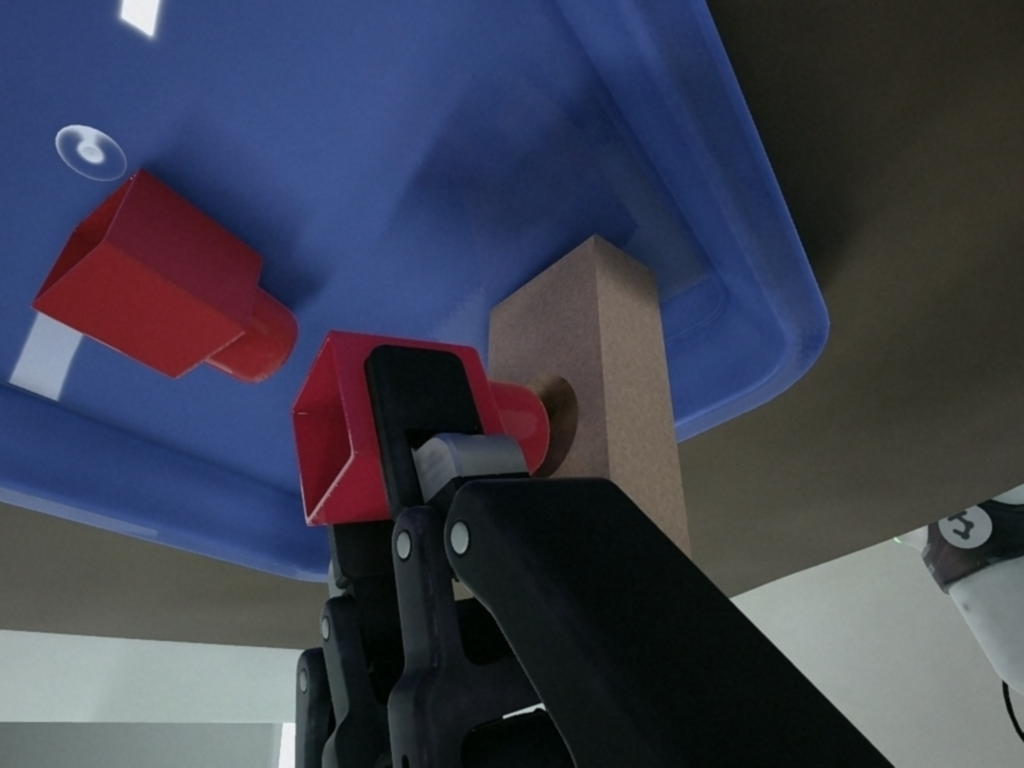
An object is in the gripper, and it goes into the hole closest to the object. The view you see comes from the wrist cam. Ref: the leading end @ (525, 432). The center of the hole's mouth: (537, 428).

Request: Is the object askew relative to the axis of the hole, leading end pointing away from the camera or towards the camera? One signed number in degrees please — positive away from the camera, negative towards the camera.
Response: 3
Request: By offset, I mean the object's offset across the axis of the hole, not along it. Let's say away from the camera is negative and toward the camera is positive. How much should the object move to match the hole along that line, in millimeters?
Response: -0.8 mm
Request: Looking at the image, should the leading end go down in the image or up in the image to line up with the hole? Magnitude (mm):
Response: 2.2 mm up
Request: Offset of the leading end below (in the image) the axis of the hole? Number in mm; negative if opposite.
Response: 2.2
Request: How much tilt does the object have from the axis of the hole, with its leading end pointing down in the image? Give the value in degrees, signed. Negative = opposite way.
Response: -14
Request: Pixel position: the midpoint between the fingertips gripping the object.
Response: (385, 397)
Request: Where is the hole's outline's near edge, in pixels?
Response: (573, 440)
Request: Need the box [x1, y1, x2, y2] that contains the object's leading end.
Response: [500, 390, 553, 476]
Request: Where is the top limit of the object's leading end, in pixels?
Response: (531, 390)
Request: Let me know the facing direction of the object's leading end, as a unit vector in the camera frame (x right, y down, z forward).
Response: [0.80, 0.06, 0.60]
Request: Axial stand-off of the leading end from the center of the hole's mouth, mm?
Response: 4.1 mm
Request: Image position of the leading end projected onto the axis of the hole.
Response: (526, 424)
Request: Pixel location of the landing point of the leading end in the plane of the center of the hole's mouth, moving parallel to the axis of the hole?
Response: (536, 436)
